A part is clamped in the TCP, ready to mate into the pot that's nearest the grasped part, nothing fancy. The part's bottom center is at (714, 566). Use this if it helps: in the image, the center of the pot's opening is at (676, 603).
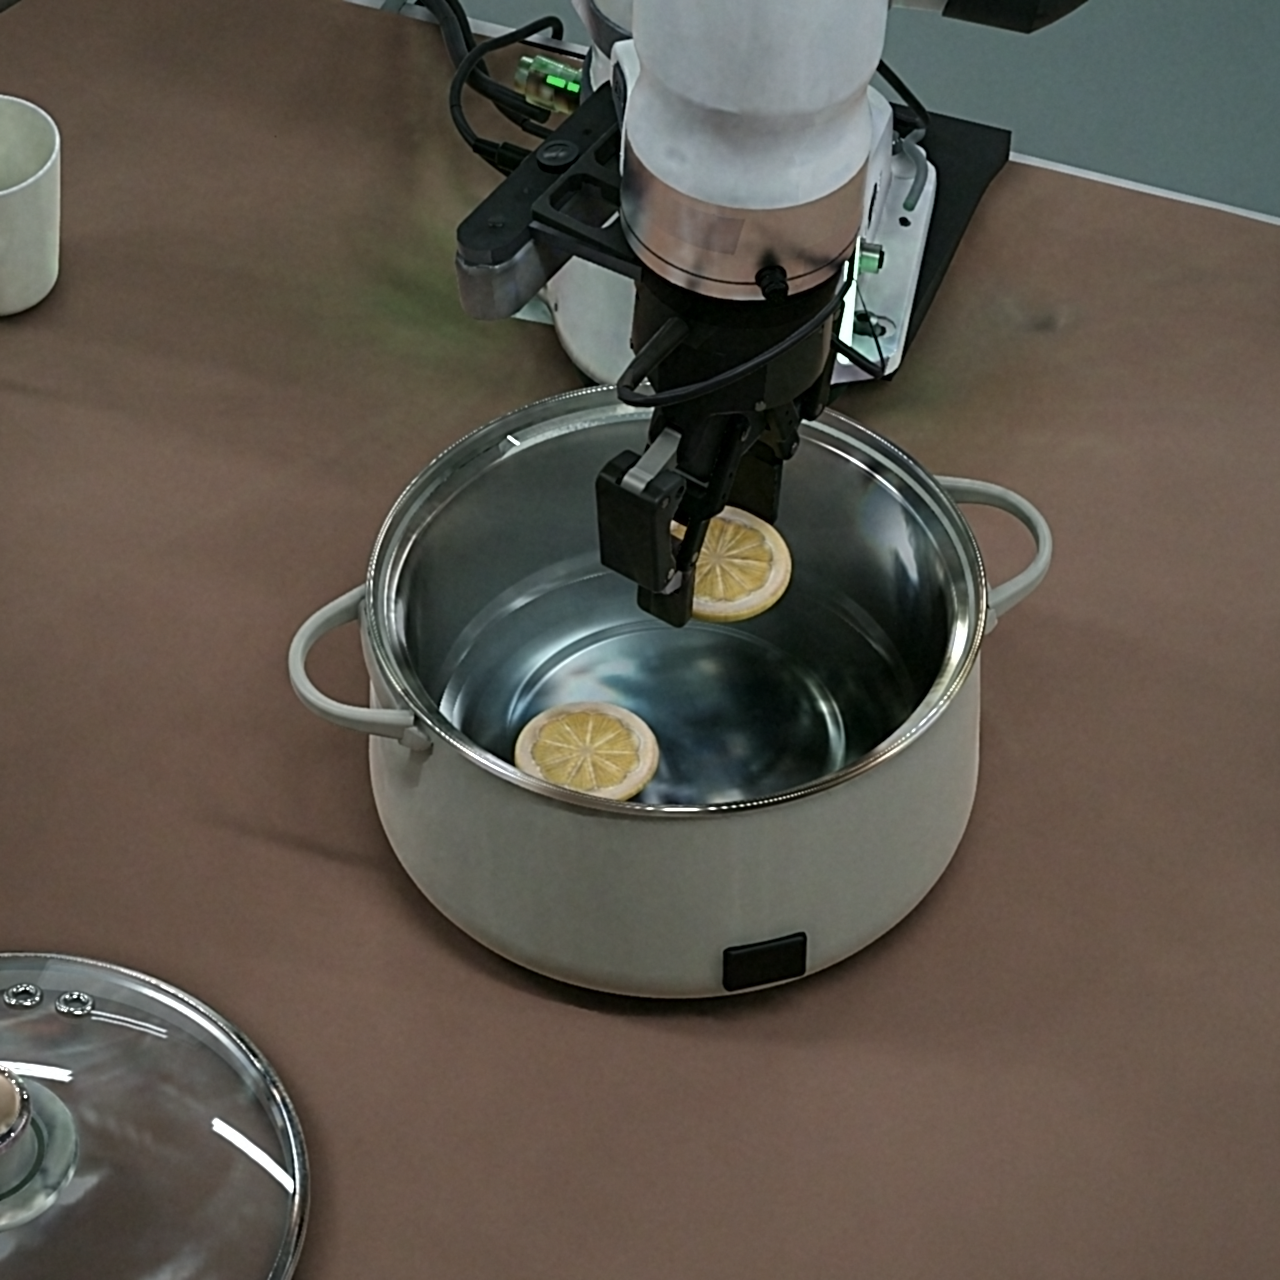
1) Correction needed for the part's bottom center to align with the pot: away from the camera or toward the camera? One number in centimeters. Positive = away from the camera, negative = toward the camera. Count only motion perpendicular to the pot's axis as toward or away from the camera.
-1.8
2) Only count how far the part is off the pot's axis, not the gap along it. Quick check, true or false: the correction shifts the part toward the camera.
True
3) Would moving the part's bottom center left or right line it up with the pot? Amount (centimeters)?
left, 1.5 cm
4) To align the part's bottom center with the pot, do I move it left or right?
left
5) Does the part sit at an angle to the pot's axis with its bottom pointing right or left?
left
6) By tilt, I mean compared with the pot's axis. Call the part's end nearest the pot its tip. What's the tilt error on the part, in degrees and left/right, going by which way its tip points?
3° left
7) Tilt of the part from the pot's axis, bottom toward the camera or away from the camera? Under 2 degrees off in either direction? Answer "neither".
away
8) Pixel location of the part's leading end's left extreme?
(639, 561)
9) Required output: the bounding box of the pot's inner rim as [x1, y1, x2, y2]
[400, 420, 949, 805]
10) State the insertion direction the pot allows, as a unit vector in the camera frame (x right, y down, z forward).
[0.00, 0.71, 0.70]
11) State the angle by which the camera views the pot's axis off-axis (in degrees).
46 degrees
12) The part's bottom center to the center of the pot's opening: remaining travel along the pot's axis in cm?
0.3 cm
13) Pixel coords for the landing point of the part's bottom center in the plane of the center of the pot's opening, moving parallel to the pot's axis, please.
(714, 572)
